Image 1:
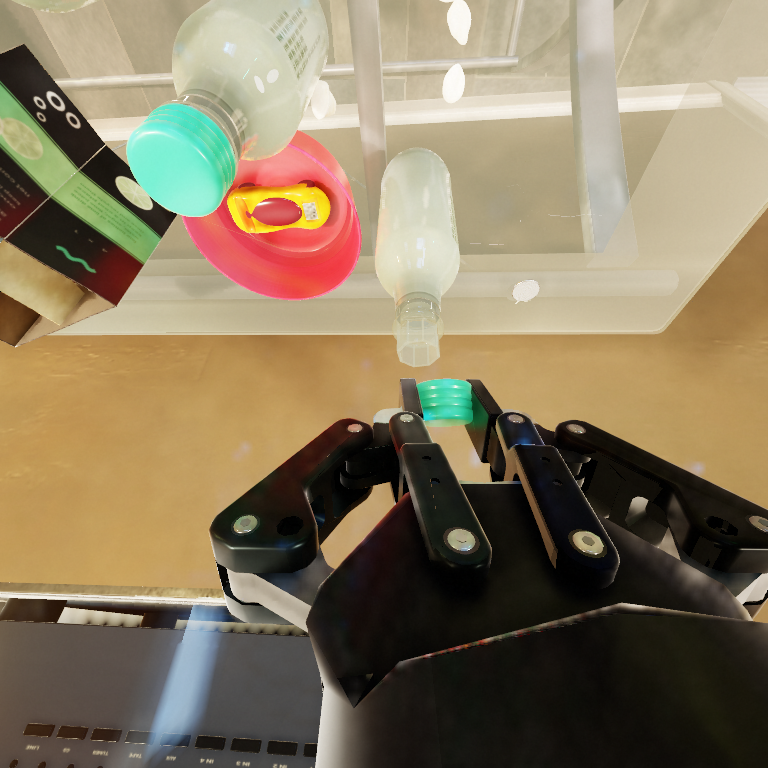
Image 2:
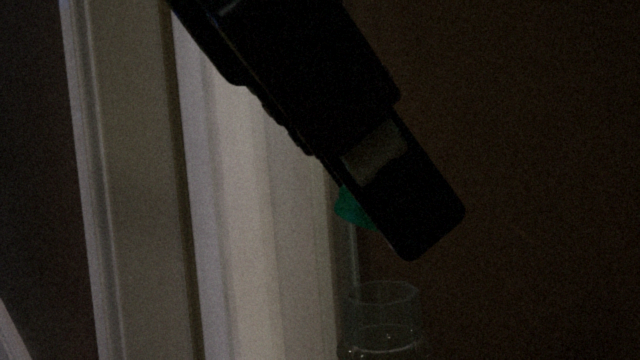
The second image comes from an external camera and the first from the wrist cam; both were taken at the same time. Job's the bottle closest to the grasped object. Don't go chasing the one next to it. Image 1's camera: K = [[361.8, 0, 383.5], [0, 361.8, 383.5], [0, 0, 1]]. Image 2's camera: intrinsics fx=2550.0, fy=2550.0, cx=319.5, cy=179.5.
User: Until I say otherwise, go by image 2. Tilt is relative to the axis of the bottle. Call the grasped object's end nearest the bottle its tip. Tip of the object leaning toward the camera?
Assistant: Yes
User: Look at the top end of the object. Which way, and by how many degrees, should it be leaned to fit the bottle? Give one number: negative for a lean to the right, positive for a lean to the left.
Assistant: +19°
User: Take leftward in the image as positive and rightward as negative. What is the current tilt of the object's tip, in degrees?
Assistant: 19°
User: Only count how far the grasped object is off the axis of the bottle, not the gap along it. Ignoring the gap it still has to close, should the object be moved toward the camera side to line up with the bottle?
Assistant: Yes
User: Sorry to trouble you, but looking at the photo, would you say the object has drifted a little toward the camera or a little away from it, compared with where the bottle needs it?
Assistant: away
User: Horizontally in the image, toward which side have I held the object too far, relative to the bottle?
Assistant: The right.
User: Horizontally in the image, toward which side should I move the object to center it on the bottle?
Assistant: The left.
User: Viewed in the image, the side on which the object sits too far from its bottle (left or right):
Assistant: Right
